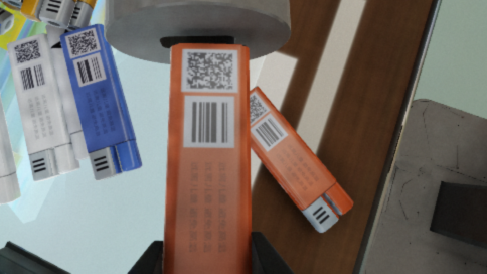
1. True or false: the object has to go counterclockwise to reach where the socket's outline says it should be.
True.

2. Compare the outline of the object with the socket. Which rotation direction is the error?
Clockwise

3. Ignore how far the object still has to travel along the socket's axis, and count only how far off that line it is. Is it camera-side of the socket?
Yes.

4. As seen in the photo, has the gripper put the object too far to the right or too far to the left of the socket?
It has put it too far to the right.

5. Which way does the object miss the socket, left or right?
right

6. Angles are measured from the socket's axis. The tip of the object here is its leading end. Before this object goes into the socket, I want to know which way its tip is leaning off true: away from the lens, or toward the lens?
Away from the lens
